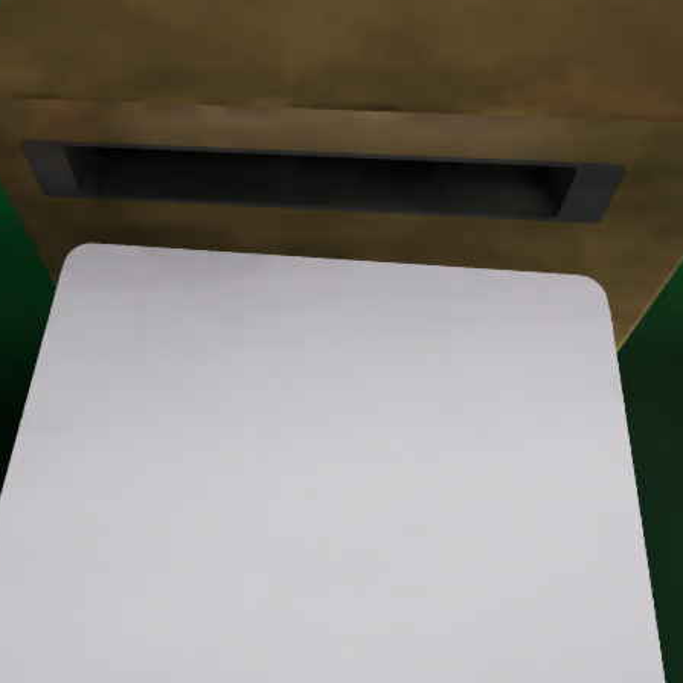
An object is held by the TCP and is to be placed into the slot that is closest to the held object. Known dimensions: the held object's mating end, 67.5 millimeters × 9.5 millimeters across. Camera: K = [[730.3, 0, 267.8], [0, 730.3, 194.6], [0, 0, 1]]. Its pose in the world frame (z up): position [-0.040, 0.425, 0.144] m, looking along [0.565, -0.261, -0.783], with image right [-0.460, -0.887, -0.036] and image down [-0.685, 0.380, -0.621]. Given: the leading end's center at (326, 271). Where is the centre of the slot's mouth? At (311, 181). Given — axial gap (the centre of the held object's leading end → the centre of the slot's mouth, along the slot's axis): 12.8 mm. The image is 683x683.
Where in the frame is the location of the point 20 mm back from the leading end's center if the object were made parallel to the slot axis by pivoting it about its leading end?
(318, 419)

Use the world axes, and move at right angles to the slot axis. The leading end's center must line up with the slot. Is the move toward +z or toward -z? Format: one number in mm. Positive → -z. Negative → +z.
-3

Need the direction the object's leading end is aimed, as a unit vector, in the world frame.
[0.83, -0.55, 0.13]

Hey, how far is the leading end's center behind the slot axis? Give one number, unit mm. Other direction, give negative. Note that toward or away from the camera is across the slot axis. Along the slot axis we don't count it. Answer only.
3

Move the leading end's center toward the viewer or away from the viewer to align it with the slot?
toward

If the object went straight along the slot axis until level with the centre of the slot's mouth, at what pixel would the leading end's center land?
(331, 194)

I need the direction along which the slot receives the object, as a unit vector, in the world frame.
[0.84, -0.55, 0.00]

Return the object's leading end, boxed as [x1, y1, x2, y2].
[73, 238, 600, 303]

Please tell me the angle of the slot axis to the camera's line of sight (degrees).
50.6

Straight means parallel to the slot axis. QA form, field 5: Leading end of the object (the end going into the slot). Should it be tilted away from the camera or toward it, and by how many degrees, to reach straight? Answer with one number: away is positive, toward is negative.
7.3°

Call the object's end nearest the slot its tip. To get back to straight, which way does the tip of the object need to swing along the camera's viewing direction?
Away from the camera
